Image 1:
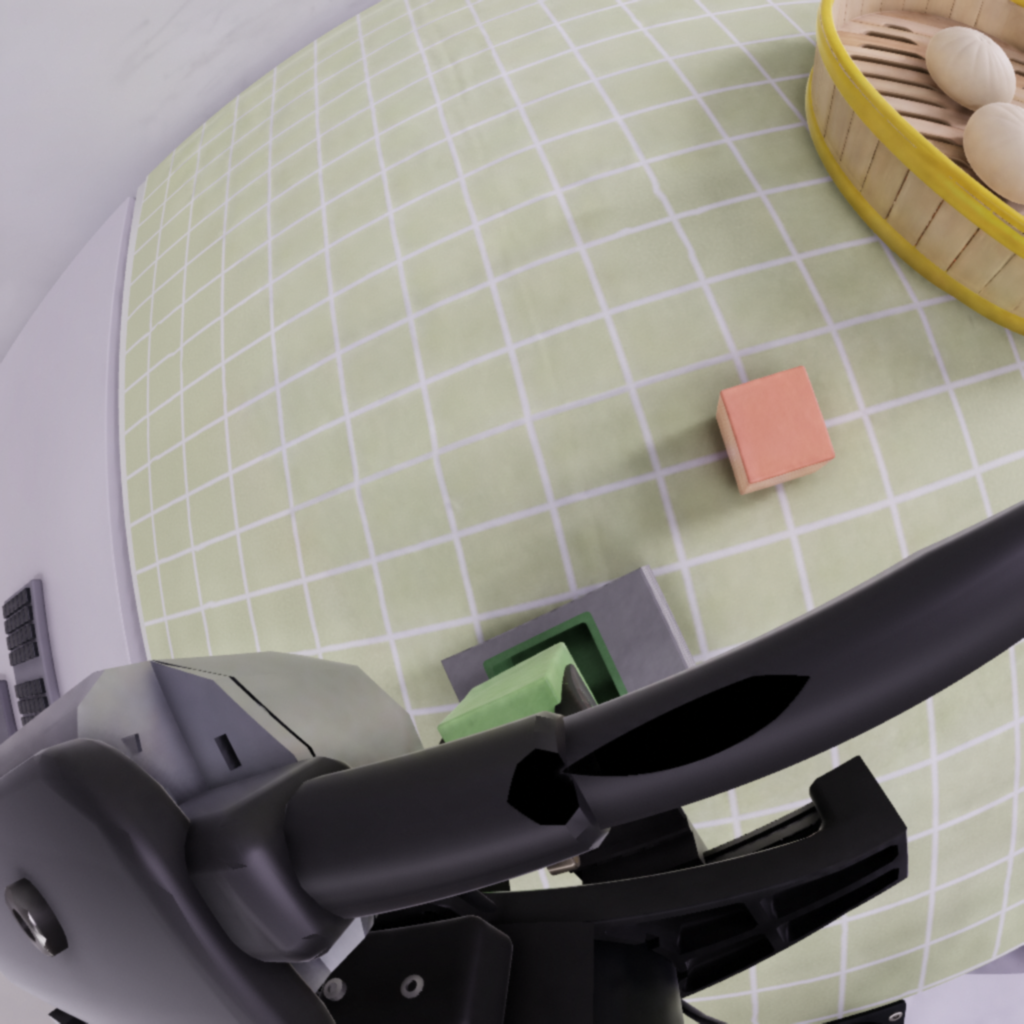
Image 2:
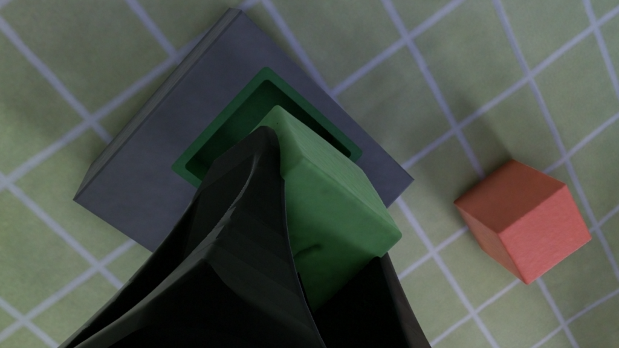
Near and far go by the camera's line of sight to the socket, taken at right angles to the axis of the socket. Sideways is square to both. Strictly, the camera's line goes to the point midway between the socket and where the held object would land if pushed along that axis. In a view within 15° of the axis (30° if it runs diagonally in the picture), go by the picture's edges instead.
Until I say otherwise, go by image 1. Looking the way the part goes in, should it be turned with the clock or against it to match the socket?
With it
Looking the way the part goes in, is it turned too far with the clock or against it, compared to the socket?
Against it
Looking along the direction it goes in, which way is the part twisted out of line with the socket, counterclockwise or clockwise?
It's twisted 2° counterclockwise out of line.
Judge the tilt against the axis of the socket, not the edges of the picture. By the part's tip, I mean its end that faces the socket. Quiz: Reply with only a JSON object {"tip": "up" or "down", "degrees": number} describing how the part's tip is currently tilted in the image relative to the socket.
{"tip": "up", "degrees": 3}
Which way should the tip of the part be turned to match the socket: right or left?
Right
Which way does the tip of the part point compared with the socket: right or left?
Left
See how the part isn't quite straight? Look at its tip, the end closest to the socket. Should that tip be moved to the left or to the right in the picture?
Right
